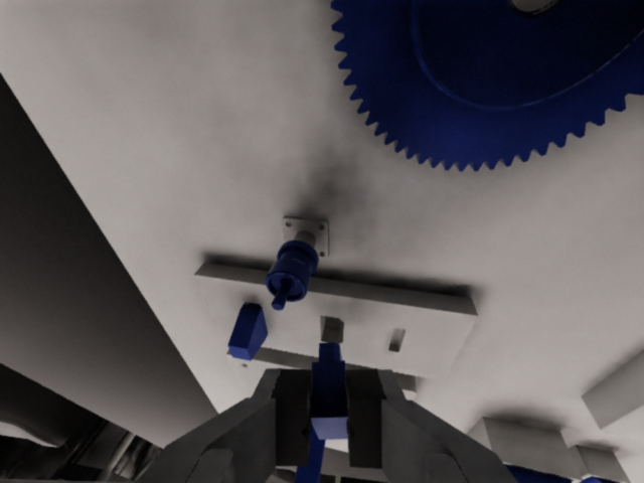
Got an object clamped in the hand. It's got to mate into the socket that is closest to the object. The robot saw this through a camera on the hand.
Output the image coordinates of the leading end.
[331, 353]

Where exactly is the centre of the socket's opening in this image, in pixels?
[331, 331]

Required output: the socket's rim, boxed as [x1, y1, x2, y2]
[320, 316, 343, 343]

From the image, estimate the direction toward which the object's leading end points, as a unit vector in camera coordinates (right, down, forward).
[0.02, -0.60, 0.80]

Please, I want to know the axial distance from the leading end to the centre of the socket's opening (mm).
13

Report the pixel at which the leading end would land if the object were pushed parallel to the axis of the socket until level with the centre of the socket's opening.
[336, 326]

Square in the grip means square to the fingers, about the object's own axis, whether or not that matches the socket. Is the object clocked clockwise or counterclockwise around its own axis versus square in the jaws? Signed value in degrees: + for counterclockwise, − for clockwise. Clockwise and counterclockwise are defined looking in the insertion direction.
+7

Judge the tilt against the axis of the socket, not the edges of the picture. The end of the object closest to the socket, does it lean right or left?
It leans left.

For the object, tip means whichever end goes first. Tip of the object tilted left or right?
Left

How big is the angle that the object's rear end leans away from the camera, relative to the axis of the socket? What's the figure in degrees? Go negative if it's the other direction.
0

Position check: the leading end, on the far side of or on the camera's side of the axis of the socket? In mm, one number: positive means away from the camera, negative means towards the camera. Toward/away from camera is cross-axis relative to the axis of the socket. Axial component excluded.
-4

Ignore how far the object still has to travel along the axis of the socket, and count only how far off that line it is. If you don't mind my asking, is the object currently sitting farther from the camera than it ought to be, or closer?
closer
